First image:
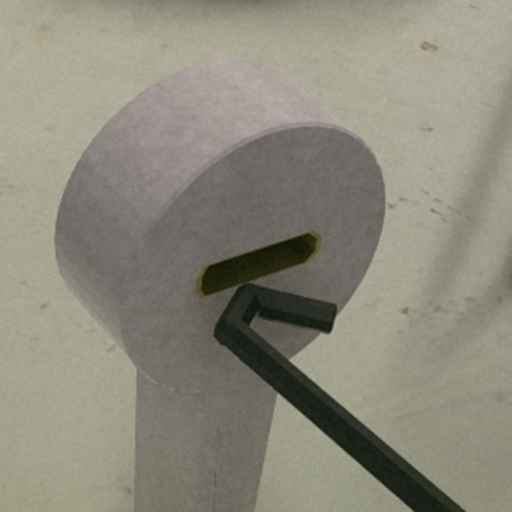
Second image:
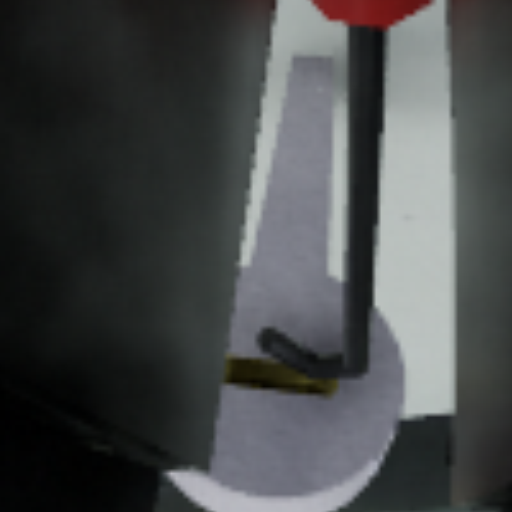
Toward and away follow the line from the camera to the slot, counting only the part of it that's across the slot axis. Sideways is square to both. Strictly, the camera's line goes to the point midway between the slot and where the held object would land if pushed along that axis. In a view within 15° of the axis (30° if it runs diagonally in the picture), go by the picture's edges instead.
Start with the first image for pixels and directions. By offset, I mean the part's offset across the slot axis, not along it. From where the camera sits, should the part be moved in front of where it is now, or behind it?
behind

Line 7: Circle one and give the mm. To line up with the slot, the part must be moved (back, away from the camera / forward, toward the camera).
Back, away from the camera, 4.5 mm

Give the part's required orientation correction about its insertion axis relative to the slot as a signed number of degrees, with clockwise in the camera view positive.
-6°

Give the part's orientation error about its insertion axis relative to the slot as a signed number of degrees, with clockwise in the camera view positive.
6°

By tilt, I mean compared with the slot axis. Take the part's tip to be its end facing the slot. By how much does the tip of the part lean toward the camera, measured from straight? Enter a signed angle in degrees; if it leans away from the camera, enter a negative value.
4°

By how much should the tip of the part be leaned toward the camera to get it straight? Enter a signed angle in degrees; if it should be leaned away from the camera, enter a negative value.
-4°

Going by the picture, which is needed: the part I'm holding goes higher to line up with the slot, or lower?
higher

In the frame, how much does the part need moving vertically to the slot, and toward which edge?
5.6 mm, toward the top edge

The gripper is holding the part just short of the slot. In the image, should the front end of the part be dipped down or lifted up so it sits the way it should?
up

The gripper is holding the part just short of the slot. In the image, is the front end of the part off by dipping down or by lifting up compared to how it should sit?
down
